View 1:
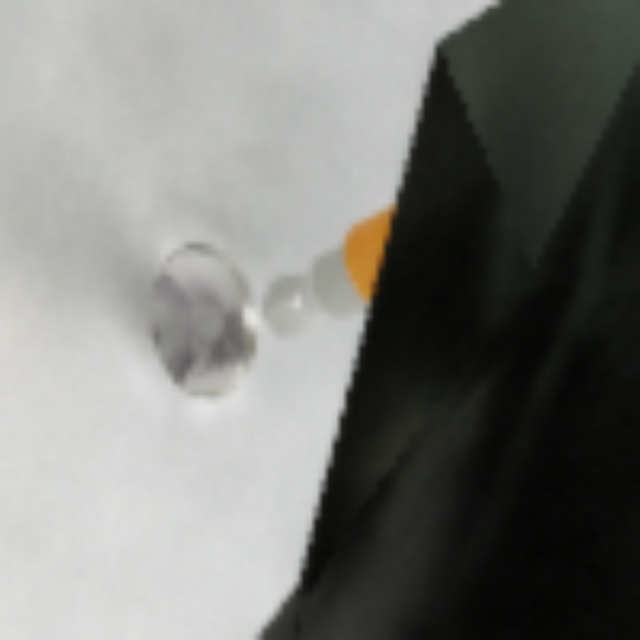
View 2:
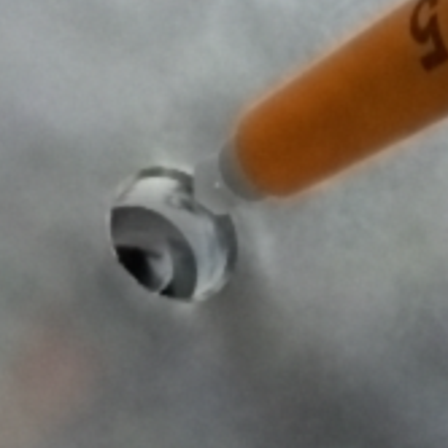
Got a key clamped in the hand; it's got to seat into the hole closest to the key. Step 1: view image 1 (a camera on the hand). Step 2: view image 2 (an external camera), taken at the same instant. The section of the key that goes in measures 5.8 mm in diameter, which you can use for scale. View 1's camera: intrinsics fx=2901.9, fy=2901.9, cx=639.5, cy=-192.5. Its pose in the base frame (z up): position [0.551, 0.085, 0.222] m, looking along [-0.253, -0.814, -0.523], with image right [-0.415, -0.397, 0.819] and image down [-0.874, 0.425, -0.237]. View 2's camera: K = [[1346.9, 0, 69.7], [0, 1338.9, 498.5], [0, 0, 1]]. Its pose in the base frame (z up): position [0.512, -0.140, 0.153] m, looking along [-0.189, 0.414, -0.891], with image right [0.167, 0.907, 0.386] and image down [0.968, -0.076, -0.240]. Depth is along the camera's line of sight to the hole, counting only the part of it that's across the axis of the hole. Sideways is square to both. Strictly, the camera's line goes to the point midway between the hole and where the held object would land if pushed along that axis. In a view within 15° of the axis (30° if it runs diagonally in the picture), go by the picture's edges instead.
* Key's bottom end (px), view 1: (278, 314)
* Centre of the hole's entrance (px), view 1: (204, 321)
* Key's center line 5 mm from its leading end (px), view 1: (320, 293)
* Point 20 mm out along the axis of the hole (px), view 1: (389, 285)
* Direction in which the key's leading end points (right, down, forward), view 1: [-0.75, 0.43, 0.50]
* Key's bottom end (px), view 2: (213, 188)
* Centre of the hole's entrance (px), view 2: (173, 234)
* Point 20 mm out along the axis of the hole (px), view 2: (292, 125)
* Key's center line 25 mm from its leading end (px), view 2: (377, 90)
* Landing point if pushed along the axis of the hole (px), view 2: (171, 226)
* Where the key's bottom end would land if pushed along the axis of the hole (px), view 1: (208, 328)

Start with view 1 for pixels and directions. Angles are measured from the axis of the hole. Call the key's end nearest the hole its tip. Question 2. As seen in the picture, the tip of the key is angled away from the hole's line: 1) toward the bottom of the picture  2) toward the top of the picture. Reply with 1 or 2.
1

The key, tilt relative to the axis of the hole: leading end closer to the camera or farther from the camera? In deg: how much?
Farther, 1.2°

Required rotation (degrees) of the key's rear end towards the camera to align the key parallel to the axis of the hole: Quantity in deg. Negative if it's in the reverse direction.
-1.2

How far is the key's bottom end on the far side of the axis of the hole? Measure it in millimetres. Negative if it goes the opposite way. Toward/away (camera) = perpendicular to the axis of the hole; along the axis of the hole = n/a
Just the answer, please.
0

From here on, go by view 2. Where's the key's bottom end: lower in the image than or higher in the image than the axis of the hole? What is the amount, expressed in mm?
Higher, 1 mm
